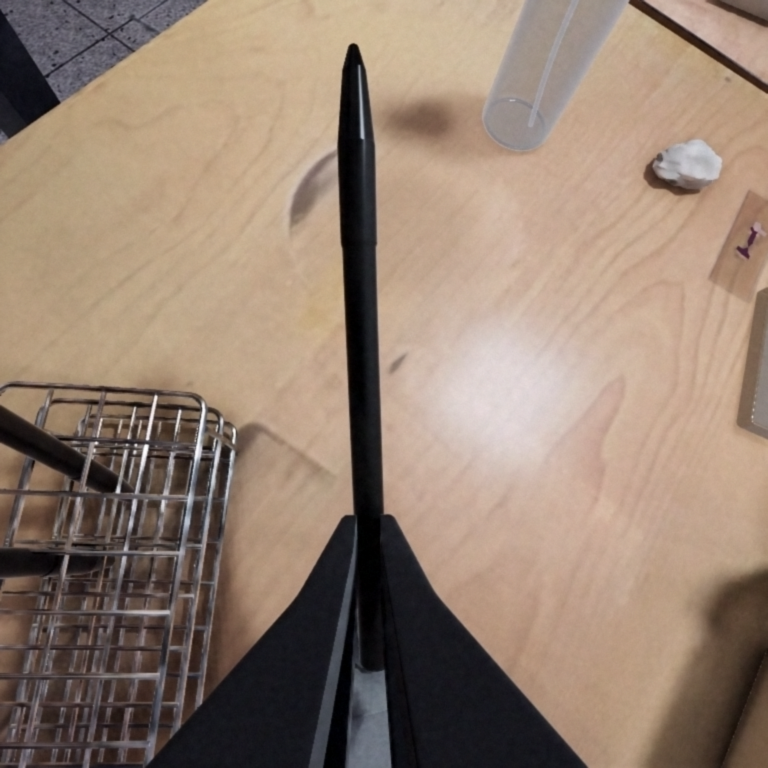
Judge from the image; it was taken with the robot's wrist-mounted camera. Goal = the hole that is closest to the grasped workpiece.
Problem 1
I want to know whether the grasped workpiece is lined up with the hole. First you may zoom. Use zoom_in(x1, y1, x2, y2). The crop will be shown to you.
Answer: zoom_in(300, 548, 520, 768)
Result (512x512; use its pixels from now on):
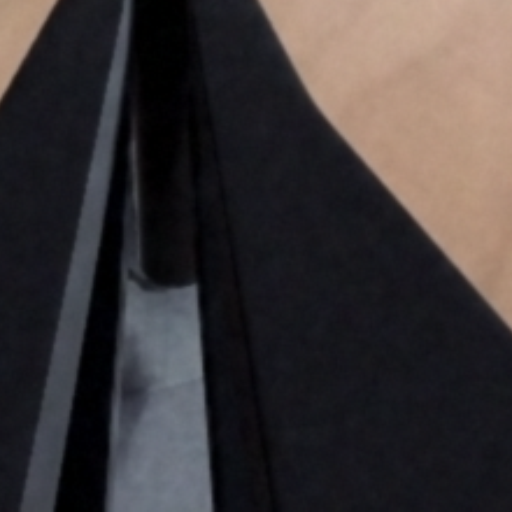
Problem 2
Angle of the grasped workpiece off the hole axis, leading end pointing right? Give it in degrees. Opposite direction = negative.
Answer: 13
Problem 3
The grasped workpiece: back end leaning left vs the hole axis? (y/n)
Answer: yes
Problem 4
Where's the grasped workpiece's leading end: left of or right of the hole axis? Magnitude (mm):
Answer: right, 1.2 mm
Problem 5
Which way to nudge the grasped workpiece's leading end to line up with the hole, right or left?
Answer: left
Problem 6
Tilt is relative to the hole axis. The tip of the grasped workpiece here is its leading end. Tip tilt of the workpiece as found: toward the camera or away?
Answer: As found, the tip is tilted 3° toward the camera.
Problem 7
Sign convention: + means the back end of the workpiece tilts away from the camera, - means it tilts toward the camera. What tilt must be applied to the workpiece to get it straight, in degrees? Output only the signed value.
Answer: -3
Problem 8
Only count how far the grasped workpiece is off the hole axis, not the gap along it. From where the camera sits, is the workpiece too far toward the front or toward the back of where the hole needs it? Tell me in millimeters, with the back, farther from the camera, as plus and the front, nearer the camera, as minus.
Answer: -4.3 mm
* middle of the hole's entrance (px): [166, 243]
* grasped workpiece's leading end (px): [172, 262]
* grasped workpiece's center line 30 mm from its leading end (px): [164, 18]
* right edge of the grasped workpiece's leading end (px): [206, 265]
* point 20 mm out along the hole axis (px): [199, 101]
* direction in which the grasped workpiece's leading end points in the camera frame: [0.02, 0.99, 0.16]
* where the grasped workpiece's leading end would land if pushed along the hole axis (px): [169, 276]
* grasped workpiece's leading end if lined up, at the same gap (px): [169, 229]
